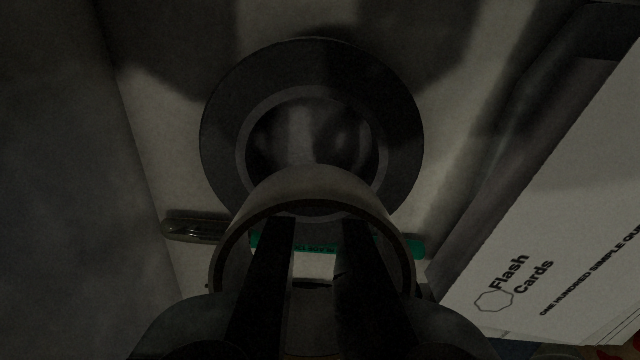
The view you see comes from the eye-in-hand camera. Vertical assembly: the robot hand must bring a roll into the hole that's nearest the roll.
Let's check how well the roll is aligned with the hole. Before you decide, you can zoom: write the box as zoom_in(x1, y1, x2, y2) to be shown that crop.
zoom_in(160, 0, 520, 360)
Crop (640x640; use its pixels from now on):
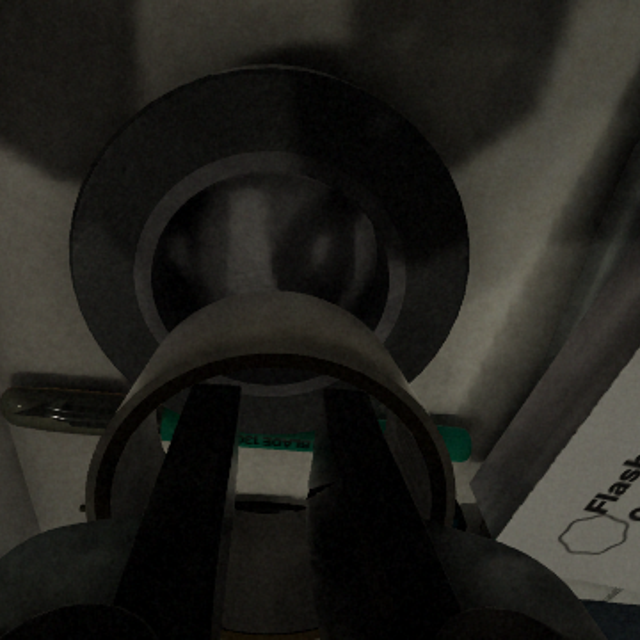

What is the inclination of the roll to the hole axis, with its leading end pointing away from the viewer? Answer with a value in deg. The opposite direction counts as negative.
+13

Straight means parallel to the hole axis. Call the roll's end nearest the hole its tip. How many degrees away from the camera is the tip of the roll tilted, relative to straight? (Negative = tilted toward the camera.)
13°

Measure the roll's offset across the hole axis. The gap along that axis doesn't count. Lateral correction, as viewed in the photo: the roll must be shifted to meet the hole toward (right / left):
Left

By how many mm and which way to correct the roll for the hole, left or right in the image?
0.9 mm left

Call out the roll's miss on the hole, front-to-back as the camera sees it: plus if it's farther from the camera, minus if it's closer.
+10.6 mm

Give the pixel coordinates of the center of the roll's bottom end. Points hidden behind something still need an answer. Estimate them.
(272, 419)

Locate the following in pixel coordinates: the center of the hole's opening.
(270, 292)

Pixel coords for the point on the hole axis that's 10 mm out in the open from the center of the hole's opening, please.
(269, 316)

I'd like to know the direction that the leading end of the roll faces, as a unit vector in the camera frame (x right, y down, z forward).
[-0.03, -0.31, 0.95]

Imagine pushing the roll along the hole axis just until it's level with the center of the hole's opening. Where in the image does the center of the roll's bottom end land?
(273, 335)

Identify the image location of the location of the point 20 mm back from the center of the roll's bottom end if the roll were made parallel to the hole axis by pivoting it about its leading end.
(270, 524)
